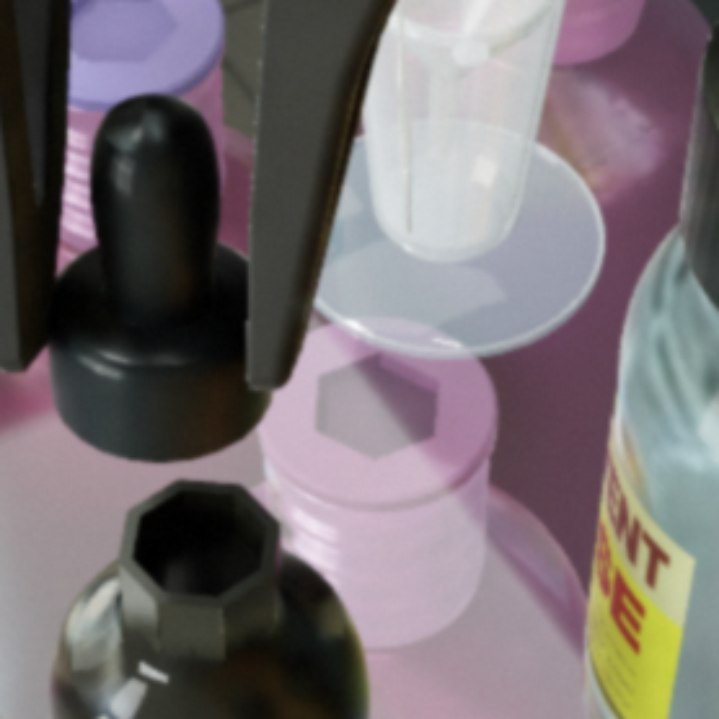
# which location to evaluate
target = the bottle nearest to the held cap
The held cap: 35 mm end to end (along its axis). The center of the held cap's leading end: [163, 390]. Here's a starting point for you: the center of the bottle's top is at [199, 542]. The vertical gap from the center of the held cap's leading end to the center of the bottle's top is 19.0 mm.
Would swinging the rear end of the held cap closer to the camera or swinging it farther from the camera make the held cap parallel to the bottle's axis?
closer
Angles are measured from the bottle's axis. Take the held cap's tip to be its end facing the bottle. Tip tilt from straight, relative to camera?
6° toward the camera.
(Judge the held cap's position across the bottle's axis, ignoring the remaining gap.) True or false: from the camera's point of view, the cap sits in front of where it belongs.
False
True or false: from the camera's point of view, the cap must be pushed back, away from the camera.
False
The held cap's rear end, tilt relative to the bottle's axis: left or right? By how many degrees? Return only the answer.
1° right
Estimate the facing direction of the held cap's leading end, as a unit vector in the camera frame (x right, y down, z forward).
[-0.03, 0.69, 0.72]
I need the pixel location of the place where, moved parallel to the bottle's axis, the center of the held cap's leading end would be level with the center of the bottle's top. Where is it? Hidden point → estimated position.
[172, 507]
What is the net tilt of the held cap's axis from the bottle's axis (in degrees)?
6
